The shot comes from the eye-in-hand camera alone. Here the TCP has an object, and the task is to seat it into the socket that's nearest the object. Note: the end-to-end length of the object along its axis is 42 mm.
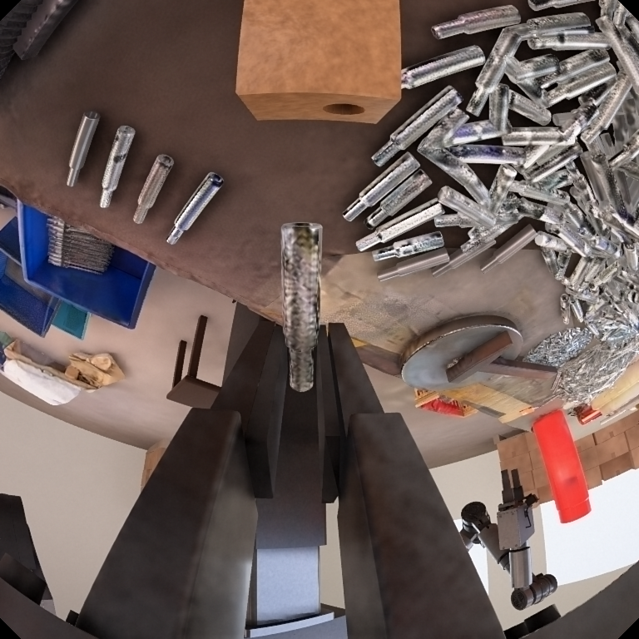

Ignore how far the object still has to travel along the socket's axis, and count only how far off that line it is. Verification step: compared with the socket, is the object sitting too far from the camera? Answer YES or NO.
NO

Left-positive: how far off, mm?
8.5 mm

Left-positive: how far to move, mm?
-8.5 mm
